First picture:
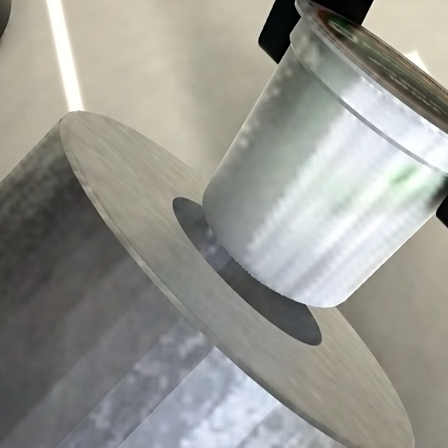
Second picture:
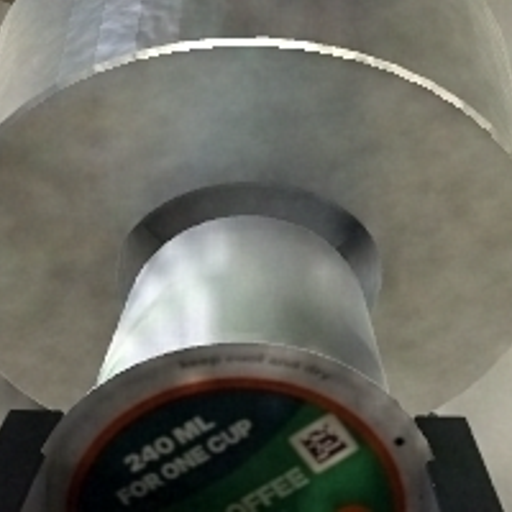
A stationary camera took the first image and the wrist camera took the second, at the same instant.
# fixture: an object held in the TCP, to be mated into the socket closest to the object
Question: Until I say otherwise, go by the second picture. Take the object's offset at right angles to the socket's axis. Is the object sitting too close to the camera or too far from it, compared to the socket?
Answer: Too far
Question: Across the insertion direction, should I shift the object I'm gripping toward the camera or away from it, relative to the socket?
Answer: I should shift it toward the camera.
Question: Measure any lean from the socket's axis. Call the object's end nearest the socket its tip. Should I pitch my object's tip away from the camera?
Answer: No.
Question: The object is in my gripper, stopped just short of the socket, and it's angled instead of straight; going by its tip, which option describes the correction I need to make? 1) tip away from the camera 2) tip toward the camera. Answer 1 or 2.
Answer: 2
